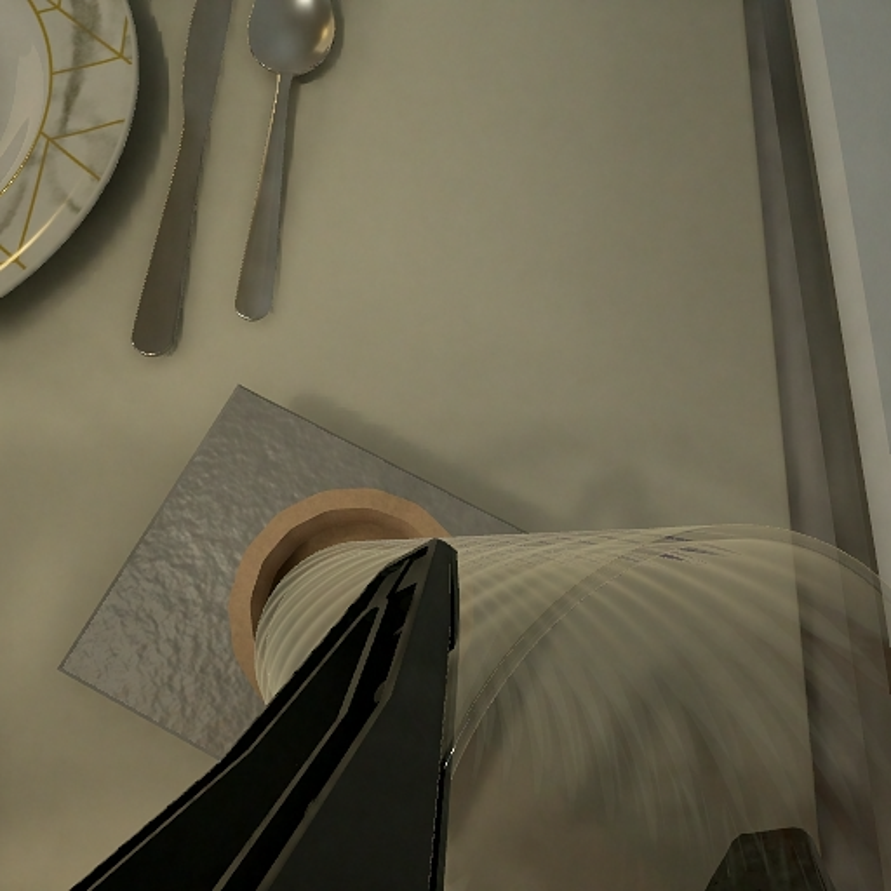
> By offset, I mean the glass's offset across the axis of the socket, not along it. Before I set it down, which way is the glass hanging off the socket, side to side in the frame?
Right
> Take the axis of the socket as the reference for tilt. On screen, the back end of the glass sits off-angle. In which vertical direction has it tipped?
Down
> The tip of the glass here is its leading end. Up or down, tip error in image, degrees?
Up 14°
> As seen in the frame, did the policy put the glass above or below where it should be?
Below
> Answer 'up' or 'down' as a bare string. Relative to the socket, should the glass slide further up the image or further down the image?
up
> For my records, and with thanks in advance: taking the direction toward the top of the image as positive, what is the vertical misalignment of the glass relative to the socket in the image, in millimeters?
-13 mm
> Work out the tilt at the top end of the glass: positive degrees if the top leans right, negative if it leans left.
+21°
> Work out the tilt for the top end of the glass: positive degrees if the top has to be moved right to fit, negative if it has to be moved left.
-21°
